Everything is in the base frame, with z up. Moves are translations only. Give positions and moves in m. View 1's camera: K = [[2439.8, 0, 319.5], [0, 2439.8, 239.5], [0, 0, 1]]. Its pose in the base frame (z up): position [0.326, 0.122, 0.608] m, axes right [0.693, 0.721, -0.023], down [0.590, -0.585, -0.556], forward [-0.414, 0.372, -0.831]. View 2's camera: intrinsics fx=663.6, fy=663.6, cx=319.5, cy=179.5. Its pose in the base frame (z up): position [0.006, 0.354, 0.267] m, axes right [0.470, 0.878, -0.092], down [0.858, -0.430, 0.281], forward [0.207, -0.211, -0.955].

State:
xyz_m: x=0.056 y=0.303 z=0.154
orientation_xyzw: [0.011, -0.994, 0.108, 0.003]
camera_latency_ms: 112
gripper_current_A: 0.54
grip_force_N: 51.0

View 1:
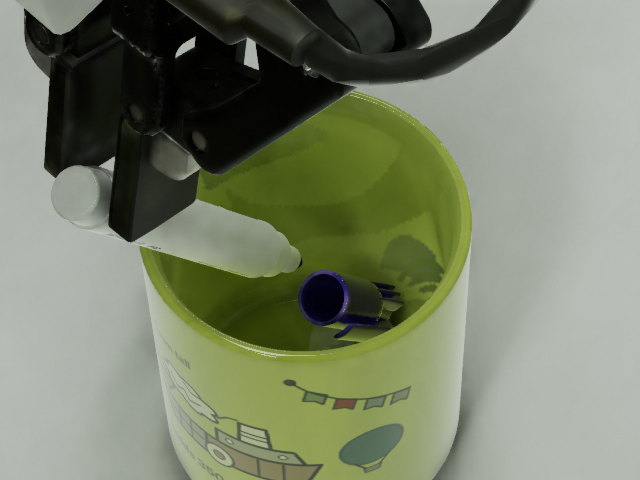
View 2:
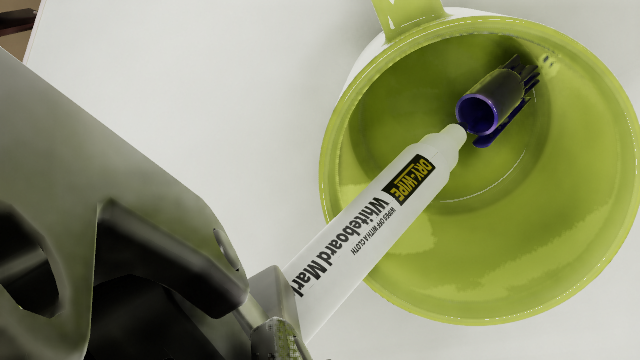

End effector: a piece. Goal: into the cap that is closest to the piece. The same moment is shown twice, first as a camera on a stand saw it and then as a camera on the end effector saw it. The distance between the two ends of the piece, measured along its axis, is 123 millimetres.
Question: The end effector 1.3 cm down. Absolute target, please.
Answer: x=0.056 y=0.303 z=0.141
